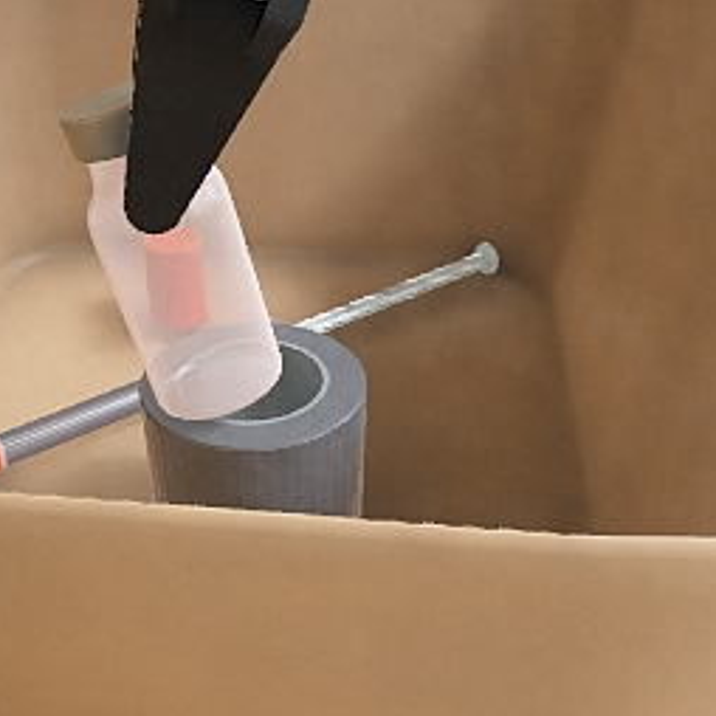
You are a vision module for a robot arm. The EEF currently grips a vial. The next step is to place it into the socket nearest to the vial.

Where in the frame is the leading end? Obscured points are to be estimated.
(222, 387)
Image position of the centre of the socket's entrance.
(252, 379)
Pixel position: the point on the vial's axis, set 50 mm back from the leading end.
(121, 106)
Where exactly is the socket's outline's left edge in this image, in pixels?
(181, 383)
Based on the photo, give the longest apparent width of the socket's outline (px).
141 px
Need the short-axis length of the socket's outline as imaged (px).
78 px
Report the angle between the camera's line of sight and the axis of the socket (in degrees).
56.5°
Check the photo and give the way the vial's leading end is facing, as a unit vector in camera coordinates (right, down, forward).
[0.29, 0.79, 0.53]
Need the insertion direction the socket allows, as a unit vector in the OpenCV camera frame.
[0.05, 0.78, 0.63]
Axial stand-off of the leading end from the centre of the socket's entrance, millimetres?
2.8 mm
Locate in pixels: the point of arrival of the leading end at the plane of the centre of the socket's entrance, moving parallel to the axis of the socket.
(222, 399)
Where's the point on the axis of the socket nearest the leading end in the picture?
(251, 366)
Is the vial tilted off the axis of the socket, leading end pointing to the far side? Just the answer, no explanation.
no
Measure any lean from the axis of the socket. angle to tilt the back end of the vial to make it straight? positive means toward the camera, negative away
+5.4°
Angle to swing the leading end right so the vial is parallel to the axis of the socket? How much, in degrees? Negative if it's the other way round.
-14.1
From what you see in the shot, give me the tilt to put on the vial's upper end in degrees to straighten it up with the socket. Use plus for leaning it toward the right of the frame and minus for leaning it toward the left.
14.1°
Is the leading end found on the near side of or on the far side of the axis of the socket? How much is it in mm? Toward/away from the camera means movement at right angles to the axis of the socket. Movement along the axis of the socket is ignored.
near side, 6.1 mm
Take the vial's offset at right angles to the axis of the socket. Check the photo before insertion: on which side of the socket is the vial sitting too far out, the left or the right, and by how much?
The left, 5.5 mm
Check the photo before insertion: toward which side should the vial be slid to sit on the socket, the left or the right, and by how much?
The right, 5.5 mm
